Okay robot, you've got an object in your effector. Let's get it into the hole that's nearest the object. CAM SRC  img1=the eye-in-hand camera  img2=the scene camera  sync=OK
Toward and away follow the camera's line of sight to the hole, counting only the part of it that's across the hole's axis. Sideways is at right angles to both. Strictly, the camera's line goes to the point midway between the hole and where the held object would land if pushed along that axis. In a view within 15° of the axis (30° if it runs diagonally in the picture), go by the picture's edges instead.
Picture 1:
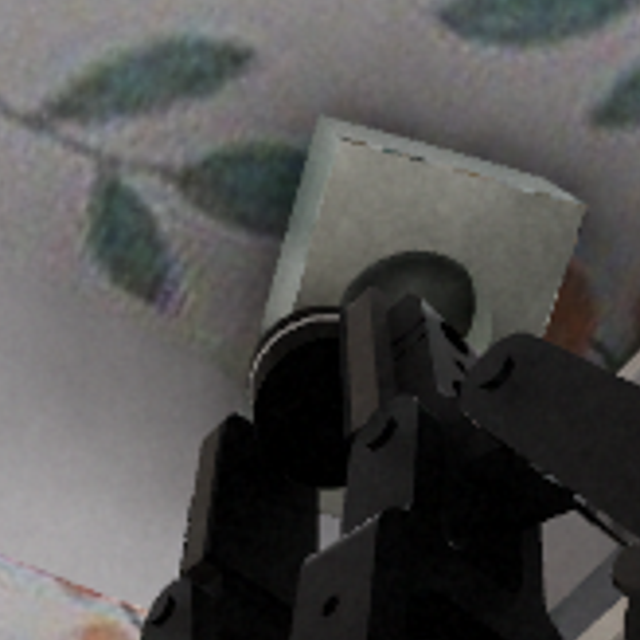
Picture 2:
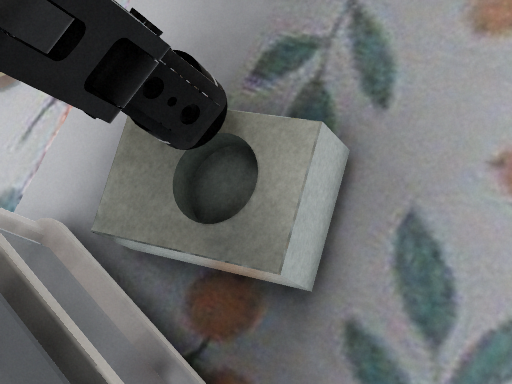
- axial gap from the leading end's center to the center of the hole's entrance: 10.4 mm
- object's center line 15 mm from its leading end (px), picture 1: (331, 404)
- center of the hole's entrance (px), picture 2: (214, 177)
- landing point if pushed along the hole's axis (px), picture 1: (313, 352)
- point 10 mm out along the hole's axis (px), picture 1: (424, 348)

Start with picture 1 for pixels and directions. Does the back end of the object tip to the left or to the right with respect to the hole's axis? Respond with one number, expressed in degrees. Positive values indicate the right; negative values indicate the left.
0
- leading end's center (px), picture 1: (320, 372)
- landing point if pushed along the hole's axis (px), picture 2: (207, 124)
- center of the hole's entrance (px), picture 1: (413, 330)
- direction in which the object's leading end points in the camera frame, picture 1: [-0.19, -0.42, 0.89]
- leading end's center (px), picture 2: (193, 113)
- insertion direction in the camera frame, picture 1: [-0.19, -0.43, 0.88]
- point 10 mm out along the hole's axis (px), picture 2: (200, 168)
